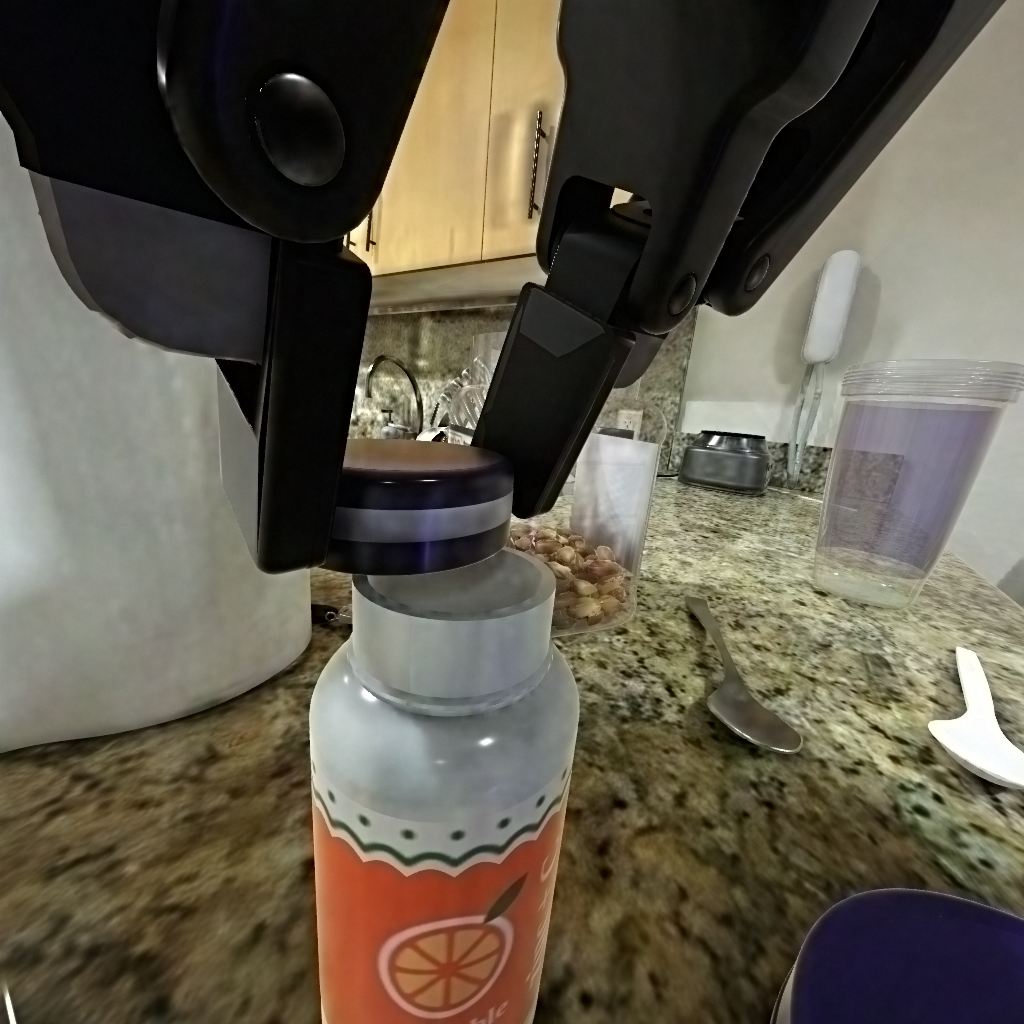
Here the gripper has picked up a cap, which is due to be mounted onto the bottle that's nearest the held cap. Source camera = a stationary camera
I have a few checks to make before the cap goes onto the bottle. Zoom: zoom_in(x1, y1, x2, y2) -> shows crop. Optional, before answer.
zoom_in(100, 230, 710, 840)
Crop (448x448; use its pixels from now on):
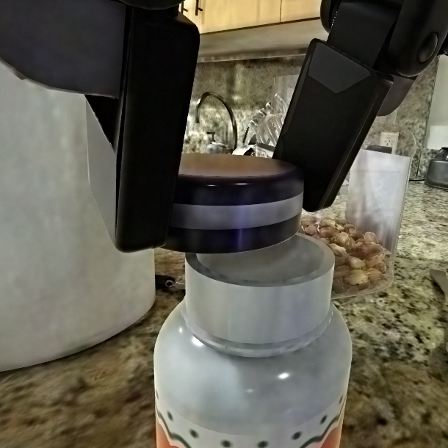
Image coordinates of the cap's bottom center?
[221, 221]
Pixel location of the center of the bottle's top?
[262, 250]
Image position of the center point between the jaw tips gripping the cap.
[228, 206]
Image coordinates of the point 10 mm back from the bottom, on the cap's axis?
[221, 182]
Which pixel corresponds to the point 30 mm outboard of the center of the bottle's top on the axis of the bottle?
[269, 125]
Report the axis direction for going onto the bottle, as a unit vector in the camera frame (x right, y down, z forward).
[-0.08, 0.97, 0.25]
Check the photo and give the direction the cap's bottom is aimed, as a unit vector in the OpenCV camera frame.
[-0.07, 0.96, 0.27]
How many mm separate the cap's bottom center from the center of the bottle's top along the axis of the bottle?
5.7 mm
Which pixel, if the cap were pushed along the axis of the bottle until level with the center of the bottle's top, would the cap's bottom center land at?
[220, 242]
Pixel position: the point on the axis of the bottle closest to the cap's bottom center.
[263, 228]
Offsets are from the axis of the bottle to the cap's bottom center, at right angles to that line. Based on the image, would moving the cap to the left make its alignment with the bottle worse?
Yes
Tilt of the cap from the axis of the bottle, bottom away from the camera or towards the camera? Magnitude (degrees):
1.2° away
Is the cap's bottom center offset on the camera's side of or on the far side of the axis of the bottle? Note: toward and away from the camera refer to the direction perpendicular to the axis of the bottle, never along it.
Far side
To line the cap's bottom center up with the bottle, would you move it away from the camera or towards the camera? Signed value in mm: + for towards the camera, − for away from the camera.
4.7
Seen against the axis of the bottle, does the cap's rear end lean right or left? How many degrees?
1.0° left
